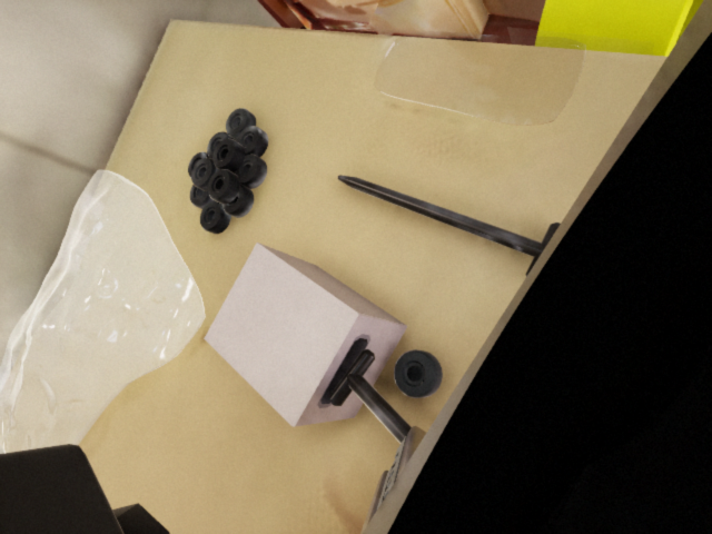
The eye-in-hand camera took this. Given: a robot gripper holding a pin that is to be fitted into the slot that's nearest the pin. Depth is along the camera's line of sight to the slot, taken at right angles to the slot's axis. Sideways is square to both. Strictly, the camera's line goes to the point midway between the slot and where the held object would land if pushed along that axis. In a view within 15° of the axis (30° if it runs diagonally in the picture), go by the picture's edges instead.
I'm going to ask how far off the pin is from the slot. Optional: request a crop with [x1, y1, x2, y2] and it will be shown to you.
[280, 280, 460, 460]
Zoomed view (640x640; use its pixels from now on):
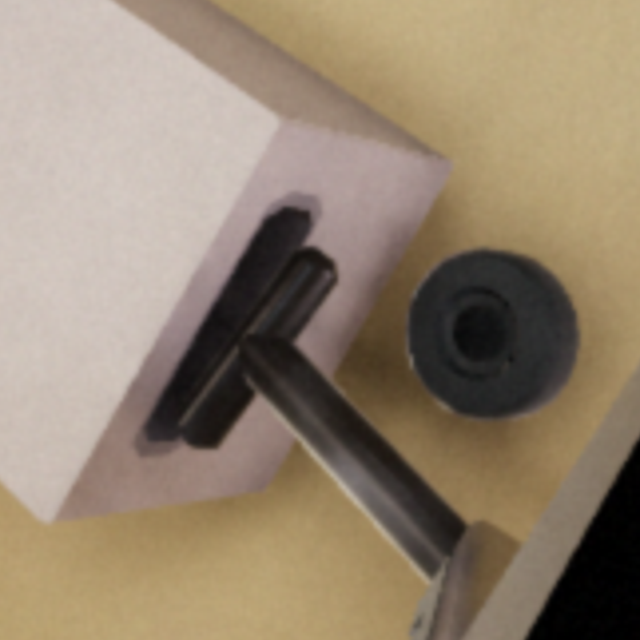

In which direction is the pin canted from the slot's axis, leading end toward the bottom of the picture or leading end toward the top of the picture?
up

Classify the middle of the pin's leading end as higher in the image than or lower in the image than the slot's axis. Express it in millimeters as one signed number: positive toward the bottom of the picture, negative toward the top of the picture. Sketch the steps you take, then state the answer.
Leading end at [242, 331], slot at [229, 325]
Gap along the axis ≈ 1.1 mm
Pushed straight in, it lands at [232, 323]
Its miss has a component of 3.2 px toward the top of the picture
Scale that way ≈ 11.82 px/mm
Offset = 3.2 / 11.82 = 0.3 mm
Answer: -0.3

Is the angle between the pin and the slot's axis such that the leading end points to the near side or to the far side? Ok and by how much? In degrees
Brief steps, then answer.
If it were straight, the pin would be seen about 65° from end-on
It's seen about 51° from end-on
Its back end leans 65 - 51 = 14° to the near side, so its leading end points to the far side
Answer: far side, 14°

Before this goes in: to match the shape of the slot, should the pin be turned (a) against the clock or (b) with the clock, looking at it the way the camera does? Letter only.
a

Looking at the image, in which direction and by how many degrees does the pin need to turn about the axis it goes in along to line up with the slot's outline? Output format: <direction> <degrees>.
counterclockwise 7
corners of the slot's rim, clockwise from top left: [271, 204], [321, 212], [190, 439], [133, 444]
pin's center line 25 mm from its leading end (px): [422, 524]
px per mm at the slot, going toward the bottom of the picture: 11.8
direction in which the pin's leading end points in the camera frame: [-0.55, -0.40, 0.74]
